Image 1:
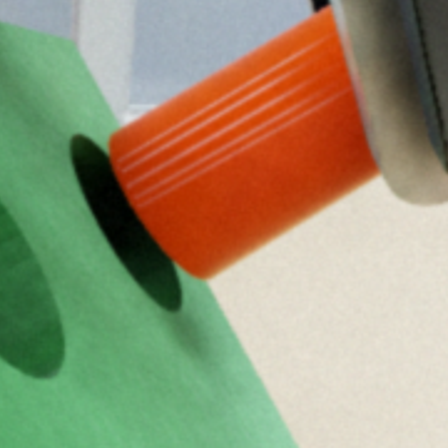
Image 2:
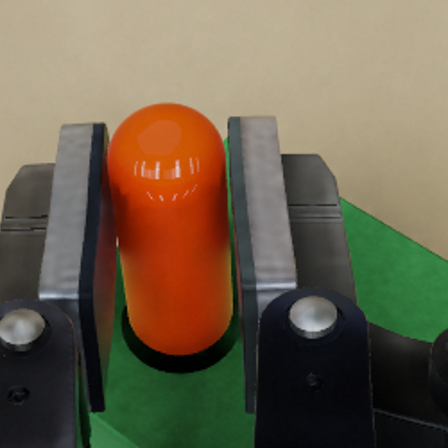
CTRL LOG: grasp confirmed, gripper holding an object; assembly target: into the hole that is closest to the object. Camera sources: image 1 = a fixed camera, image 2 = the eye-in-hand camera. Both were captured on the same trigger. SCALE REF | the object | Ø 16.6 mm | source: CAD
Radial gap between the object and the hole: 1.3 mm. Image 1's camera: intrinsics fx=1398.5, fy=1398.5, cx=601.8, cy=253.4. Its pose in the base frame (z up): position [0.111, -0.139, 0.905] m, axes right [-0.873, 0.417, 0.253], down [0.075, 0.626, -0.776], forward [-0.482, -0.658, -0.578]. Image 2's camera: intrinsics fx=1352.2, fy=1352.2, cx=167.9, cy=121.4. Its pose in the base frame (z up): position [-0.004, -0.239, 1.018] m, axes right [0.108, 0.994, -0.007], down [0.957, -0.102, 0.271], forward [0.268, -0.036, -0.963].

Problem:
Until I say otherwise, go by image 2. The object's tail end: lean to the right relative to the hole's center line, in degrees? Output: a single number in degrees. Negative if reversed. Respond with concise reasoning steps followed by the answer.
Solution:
Leading end at (180, 309)
30 mm back along its center line: (170, 207)
If it were straight, that would be at (173, 195)
The difference has a component of 3.3 px to the left
At about 7.07 px/mm, that's 3.3 / 7.07 = 0.5 mm
Its tail end leans asin(0.5 / 30) = 1° that way, so its leading end points to the right
=> -1
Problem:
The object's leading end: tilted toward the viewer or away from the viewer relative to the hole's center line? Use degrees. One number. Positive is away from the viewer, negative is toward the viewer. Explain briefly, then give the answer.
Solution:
Leading end at (180, 309)
30 mm back along its center line: (170, 207)
If it were straight, that would be at (173, 195)
The difference has a component of 11.6 px toward the viewer
At about 5.68 px/mm, that's 11.6 / 5.68 = 2.0 mm
Its tail end leans asin(2.0 / 30) = 4° that way, so its leading end points away from the viewer
=> 4
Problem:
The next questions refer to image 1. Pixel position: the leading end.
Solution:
(158, 208)
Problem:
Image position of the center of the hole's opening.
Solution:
(128, 223)
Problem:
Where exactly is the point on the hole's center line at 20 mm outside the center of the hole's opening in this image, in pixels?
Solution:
(314, 127)
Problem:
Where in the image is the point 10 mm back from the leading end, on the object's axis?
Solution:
(248, 155)
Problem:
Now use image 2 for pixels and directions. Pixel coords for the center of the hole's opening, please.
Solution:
(180, 320)
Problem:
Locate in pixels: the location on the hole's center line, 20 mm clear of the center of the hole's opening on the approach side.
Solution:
(176, 249)
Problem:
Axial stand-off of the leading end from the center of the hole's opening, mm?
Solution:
3.2 mm
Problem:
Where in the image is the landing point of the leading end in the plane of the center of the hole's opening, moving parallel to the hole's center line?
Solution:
(181, 319)
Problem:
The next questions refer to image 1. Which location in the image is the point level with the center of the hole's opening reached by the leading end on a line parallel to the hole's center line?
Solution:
(129, 224)
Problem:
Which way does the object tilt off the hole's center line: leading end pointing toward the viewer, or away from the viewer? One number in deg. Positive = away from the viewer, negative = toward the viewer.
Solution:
2
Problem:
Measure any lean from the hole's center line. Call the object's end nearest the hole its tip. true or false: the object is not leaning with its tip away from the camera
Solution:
false
